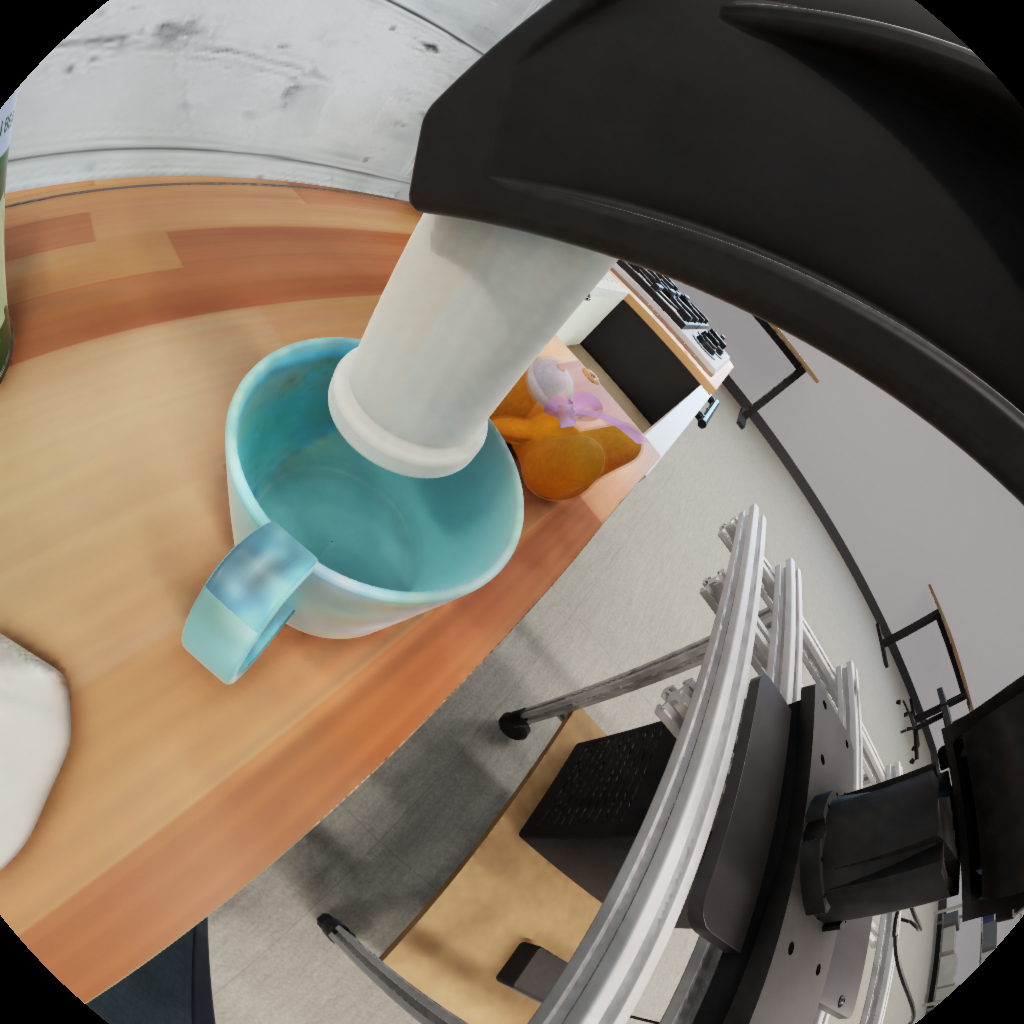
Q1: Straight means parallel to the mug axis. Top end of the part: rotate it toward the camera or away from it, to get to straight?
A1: Away
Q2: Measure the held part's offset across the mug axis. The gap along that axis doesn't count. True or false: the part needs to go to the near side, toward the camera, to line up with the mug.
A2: True
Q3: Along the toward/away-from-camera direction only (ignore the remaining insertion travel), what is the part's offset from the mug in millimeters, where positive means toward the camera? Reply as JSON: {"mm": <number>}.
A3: {"mm": -5}
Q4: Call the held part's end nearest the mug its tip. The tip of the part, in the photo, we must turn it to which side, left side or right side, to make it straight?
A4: left
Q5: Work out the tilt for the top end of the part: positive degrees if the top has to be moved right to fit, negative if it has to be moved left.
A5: +3°
